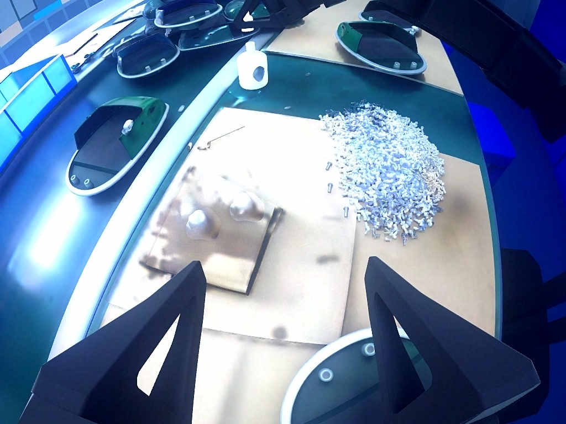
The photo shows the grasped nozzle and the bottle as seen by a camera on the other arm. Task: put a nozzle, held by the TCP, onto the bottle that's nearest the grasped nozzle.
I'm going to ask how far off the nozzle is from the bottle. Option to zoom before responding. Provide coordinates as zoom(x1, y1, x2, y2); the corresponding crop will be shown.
zoom(210, 0, 310, 100)
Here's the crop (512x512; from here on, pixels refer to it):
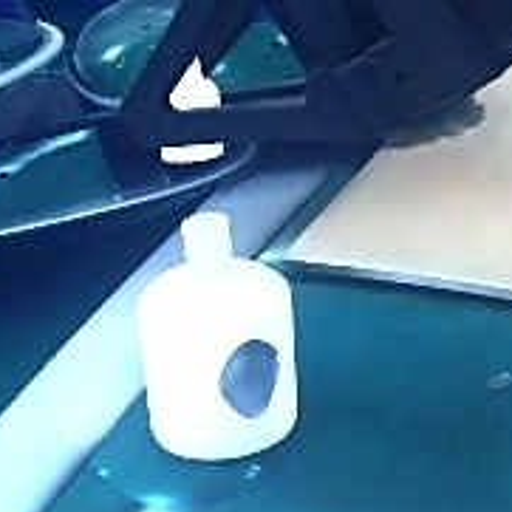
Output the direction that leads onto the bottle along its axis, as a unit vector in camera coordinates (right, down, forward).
[0.03, 0.52, 0.85]
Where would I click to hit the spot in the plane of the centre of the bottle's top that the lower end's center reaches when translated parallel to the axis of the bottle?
(200, 223)
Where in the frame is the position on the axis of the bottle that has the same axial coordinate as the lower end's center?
(196, 151)
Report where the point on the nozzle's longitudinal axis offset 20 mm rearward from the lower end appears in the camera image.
(186, 88)
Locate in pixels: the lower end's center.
(192, 154)
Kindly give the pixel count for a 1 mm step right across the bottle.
3.5
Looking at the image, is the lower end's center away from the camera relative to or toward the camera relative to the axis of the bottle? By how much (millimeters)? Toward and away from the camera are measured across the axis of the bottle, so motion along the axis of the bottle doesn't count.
Hard to tell from this view: probably between 7.0 mm toward and 3.0 mm away. A closer look or another angle would help.
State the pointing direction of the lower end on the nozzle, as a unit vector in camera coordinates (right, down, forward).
[0.02, 0.59, 0.81]
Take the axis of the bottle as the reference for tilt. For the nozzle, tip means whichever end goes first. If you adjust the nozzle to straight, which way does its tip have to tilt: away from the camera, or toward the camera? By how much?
Away from the camera, 4.7 degrees
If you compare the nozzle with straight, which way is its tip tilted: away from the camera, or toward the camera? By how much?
Toward the camera, 4.7 degrees
